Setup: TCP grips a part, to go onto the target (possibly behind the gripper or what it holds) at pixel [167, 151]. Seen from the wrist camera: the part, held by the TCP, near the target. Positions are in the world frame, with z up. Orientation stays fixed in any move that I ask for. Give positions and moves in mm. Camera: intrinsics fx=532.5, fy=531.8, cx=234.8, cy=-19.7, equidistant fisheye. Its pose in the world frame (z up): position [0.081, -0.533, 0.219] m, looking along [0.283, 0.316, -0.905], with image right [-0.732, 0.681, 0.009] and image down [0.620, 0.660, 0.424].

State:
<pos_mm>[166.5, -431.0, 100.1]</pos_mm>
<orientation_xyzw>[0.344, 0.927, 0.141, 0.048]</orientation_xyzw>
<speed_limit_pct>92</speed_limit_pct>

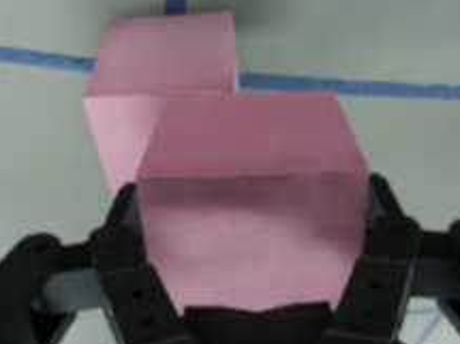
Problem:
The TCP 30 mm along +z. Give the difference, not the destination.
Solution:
[0.0, 0.0, 30.0]
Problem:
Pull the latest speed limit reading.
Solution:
92%
